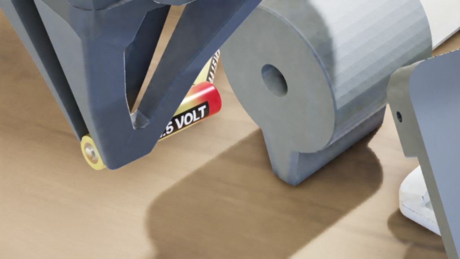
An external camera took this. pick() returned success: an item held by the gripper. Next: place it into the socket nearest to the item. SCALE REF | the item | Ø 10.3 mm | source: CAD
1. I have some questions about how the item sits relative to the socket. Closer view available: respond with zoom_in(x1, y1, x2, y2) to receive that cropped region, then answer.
zoom_in(120, 0, 320, 200)
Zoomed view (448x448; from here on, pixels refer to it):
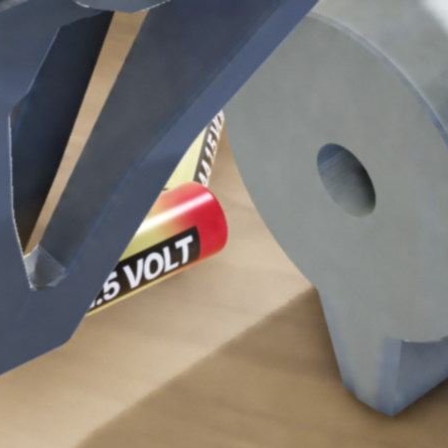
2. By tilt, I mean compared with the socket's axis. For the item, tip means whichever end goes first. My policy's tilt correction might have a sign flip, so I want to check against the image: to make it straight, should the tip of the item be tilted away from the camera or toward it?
The tip should be tilted toward the camera.
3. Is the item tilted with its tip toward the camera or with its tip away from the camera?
It's tilted 5° with its tip away from the camera.
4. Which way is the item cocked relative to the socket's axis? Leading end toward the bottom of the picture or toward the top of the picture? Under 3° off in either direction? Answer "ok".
Down
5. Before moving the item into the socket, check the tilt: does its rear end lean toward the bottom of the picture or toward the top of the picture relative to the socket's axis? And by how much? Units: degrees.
6° up
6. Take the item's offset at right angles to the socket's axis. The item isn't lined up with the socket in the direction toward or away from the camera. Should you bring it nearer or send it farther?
Farther
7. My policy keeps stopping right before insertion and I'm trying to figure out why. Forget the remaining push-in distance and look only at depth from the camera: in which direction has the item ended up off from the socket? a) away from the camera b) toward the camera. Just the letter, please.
b
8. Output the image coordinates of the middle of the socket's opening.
[346, 180]
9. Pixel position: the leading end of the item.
[204, 216]
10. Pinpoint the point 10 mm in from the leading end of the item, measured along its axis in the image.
[145, 243]
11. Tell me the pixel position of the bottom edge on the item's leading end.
[222, 251]
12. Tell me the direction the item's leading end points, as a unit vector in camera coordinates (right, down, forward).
[0.74, -0.37, 0.56]
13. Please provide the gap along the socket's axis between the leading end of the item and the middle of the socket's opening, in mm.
24.8
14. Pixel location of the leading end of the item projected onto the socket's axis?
[213, 266]
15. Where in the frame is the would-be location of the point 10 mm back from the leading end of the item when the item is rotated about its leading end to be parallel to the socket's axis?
[146, 252]
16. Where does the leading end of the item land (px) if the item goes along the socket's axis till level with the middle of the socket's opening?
[339, 131]
